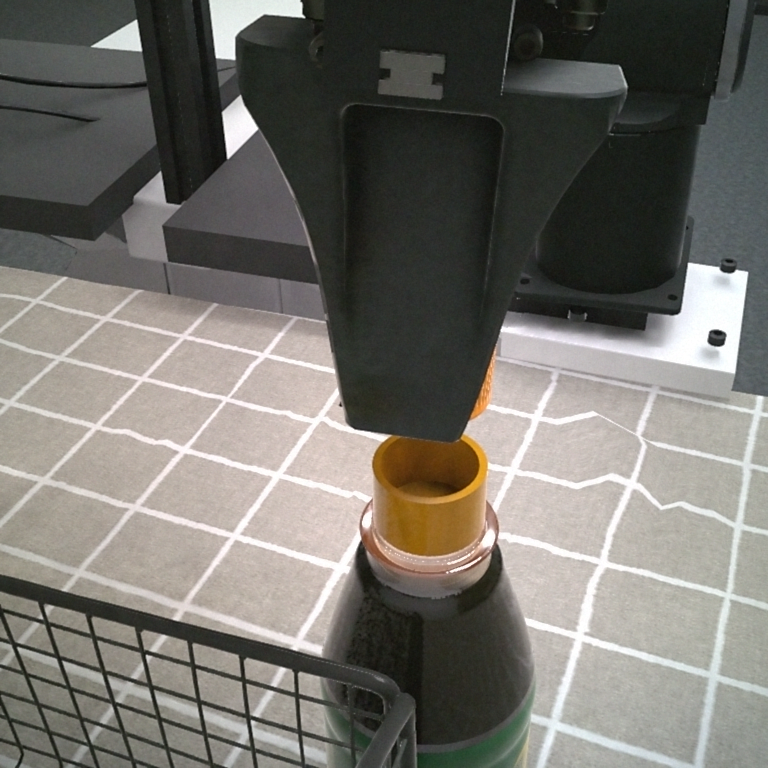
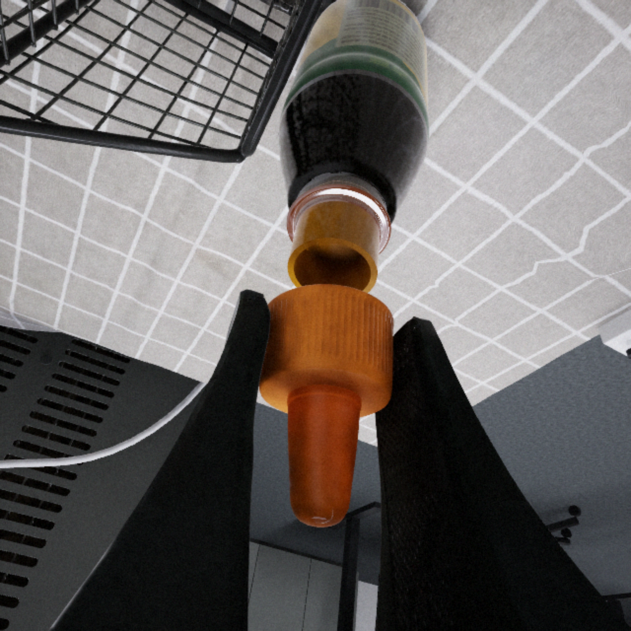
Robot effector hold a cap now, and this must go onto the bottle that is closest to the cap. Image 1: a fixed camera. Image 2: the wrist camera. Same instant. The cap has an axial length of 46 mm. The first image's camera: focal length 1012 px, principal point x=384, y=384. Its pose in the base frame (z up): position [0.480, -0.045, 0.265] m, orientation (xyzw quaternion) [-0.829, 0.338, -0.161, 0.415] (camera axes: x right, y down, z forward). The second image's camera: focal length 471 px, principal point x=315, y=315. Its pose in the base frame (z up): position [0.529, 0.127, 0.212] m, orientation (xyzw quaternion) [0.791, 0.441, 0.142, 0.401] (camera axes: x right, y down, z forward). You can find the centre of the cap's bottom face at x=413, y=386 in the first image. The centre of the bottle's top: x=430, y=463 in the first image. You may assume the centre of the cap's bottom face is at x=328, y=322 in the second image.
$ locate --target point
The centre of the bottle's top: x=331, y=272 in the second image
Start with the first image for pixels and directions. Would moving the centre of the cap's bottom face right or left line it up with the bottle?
Right
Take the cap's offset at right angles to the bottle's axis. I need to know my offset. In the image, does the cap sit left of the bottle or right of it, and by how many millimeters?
Left of it, 4 mm
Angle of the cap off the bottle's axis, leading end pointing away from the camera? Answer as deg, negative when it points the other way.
-5
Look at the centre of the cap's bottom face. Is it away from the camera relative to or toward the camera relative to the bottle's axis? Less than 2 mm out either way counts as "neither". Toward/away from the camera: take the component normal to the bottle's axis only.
neither
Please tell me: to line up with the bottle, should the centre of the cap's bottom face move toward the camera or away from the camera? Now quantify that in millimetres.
1 mm toward
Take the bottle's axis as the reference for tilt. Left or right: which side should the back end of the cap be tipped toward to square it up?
Left
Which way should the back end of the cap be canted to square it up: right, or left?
It should be canted left.
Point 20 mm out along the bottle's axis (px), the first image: x=431, y=390
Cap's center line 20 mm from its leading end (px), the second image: x=323, y=398
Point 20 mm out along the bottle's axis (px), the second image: x=323, y=328
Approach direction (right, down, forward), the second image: [0.13, -0.76, 0.64]
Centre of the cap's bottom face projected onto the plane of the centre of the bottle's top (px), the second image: x=336, y=264
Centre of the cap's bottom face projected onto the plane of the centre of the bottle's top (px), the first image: x=413, y=461
